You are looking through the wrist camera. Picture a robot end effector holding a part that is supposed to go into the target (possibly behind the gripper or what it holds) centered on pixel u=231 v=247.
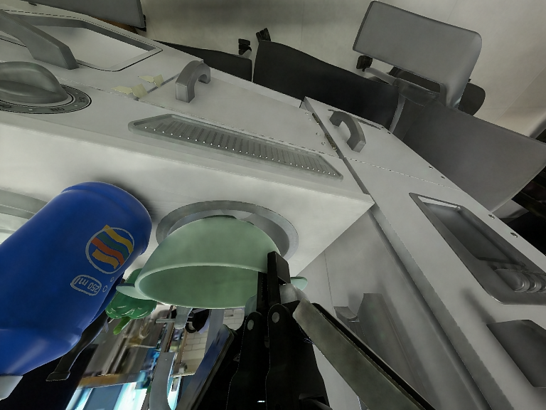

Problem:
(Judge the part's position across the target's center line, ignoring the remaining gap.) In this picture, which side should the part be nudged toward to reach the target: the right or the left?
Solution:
It should be nudged toward the right.
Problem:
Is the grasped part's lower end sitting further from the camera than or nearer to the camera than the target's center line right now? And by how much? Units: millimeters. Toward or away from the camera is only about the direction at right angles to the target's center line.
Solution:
Can't tell exactly from this view: somewhere between 38.0 mm nearer and 27.0 mm nearer. A closer look or another angle would help.
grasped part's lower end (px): (227, 235)
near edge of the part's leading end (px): (229, 214)
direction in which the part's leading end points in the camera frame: [-0.05, -0.74, 0.67]
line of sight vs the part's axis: 58.6 deg
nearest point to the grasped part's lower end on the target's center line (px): (231, 249)
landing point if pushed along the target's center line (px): (227, 233)
